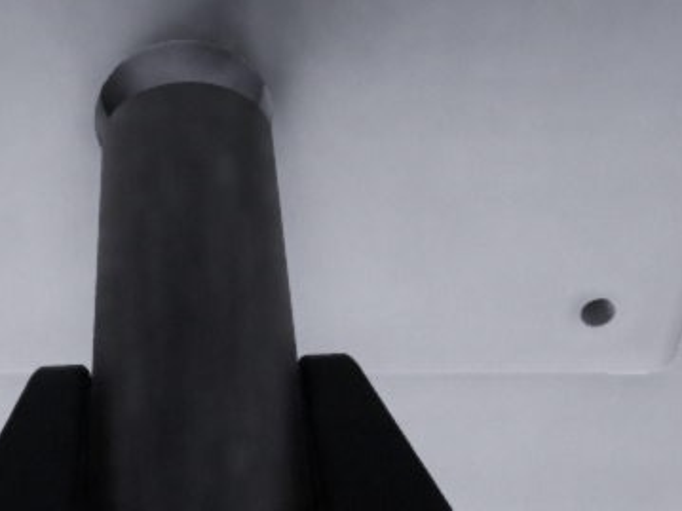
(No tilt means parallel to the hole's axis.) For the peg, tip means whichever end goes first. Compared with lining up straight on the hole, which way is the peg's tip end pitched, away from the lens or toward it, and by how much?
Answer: Toward the lens, 16.7°
